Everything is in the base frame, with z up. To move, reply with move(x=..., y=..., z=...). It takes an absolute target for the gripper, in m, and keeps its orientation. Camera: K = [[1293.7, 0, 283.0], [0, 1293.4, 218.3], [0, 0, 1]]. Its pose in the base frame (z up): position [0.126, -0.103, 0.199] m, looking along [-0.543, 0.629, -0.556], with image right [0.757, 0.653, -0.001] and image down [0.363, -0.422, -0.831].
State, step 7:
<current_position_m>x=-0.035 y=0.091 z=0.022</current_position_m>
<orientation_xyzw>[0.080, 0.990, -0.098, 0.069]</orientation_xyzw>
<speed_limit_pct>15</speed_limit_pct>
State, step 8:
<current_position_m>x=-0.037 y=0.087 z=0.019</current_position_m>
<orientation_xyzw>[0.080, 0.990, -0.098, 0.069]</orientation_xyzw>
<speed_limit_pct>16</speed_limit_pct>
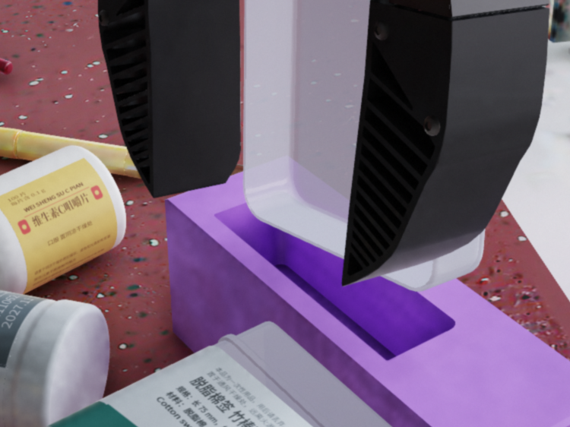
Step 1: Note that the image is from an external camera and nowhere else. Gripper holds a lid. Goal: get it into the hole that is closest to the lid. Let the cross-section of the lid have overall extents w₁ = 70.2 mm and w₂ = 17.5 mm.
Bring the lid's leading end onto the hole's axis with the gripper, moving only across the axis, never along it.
move(x=-0.047, y=0.089, z=0.019)
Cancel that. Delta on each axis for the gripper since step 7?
x=-0.002 y=-0.004 z=-0.003
